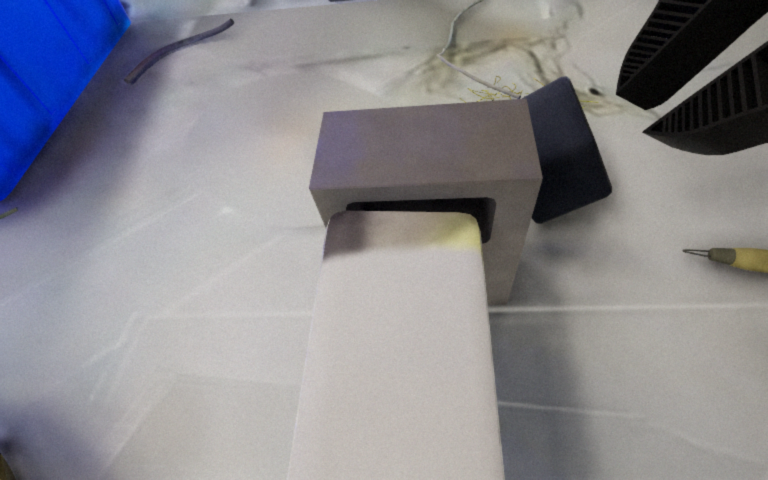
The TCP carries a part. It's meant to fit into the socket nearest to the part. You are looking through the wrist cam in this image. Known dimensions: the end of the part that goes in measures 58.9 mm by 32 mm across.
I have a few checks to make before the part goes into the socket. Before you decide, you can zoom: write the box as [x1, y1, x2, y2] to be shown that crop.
[100, 10, 570, 480]
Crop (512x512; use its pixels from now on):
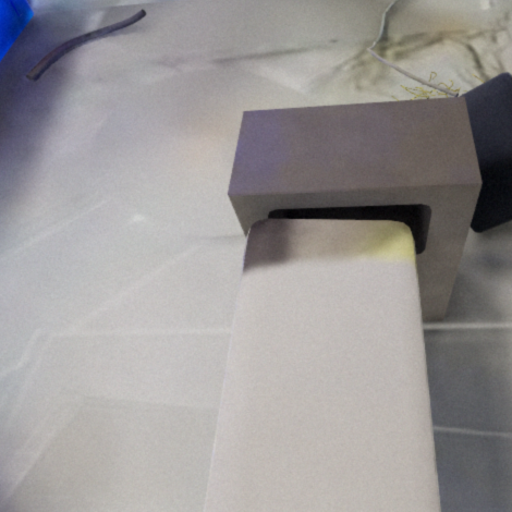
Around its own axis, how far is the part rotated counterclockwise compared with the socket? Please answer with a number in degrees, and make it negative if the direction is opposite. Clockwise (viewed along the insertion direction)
-6
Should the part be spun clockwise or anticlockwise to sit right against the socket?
anticlockwise
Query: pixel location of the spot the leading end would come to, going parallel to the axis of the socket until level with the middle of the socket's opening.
(330, 228)
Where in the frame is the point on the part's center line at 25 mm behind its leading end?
(328, 298)
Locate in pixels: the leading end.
(329, 240)
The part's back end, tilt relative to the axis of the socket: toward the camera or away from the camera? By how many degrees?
toward, 1°
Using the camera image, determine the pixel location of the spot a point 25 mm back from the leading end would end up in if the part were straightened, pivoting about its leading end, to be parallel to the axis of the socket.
(328, 299)
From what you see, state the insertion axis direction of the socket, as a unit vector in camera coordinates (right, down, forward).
[0.05, -0.84, 0.54]
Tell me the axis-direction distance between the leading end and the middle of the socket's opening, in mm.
5.5 mm
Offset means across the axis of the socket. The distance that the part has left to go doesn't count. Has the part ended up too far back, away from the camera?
No
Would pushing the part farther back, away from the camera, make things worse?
No
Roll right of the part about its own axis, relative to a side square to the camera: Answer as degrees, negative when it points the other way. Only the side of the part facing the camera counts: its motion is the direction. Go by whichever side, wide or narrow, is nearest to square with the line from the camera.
0
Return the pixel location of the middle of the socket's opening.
(349, 233)
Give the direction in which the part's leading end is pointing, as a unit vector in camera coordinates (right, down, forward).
[0.04, -0.83, 0.55]
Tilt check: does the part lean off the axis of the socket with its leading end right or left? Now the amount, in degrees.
0°
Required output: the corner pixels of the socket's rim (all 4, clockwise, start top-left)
(265, 209), (433, 203), (424, 255), (281, 258)
